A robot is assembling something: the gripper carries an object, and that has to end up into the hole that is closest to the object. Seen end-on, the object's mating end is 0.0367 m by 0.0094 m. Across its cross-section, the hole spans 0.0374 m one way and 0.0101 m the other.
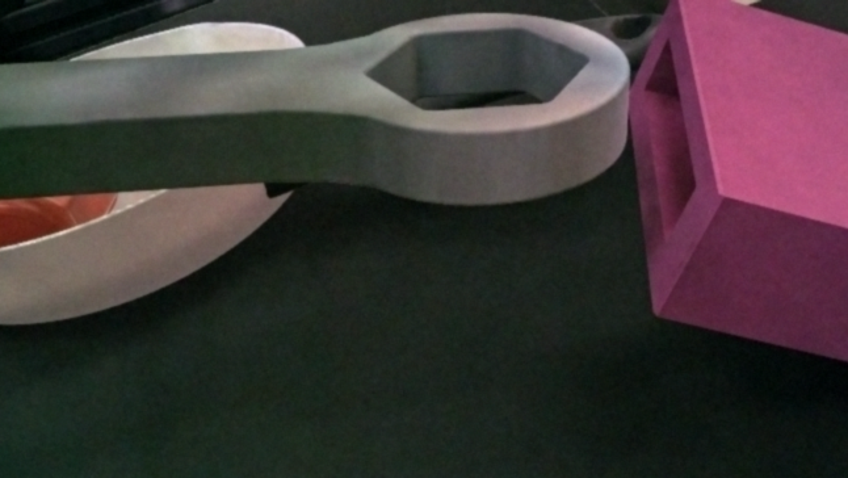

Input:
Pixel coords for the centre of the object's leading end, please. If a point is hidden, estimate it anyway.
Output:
(625, 91)

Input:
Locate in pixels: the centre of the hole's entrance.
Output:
(667, 133)

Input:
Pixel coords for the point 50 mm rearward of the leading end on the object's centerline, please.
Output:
(222, 114)

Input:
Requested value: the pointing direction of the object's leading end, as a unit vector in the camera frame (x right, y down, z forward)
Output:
[1.00, -0.07, 0.06]

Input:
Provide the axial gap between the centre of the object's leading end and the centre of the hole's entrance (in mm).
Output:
12 mm

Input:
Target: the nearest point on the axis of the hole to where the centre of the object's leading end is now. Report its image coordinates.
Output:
(589, 112)

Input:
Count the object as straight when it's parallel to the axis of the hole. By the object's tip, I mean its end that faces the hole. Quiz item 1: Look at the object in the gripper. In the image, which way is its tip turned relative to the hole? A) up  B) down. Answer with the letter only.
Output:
A

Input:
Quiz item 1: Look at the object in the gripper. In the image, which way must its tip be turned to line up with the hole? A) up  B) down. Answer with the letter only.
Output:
B

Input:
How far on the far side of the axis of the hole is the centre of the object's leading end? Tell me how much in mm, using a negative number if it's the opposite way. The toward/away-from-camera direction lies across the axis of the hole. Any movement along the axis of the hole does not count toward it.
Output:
-16

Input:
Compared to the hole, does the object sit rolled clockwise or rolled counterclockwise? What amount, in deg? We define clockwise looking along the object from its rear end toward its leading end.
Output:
Counterclockwise, 10°

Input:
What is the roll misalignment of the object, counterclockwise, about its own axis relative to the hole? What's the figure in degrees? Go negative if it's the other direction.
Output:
10

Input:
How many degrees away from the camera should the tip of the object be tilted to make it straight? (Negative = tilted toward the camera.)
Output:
2°
